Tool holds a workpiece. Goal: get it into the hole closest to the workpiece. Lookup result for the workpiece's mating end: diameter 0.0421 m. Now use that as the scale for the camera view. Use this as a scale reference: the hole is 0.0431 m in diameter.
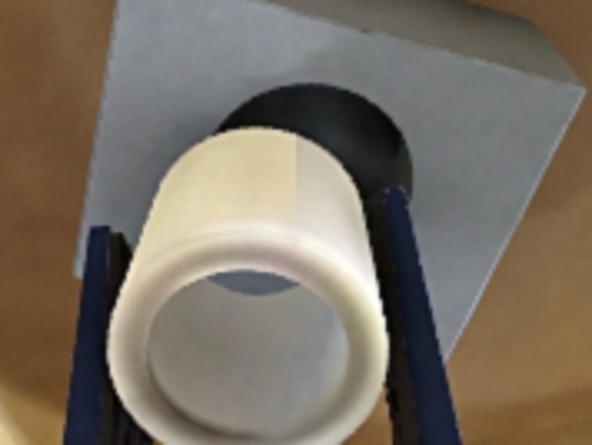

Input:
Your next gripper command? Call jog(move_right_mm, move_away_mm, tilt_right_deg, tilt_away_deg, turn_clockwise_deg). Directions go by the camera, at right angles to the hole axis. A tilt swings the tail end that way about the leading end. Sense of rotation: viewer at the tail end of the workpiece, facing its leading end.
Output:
jog(9.5, -5.2, 0, 5, 0)

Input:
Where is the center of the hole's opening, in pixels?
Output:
[305, 186]

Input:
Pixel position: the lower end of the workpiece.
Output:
[257, 228]

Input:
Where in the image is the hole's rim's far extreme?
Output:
[301, 275]

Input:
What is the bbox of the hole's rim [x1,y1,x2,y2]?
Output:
[200, 83, 413, 275]

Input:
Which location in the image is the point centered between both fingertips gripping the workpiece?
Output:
[253, 254]

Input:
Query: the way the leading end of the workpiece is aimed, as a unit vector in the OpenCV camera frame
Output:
[0.06, -0.50, 0.87]

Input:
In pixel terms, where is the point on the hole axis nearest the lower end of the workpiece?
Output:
[306, 206]

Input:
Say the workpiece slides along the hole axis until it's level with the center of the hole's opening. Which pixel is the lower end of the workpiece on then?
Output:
[258, 208]
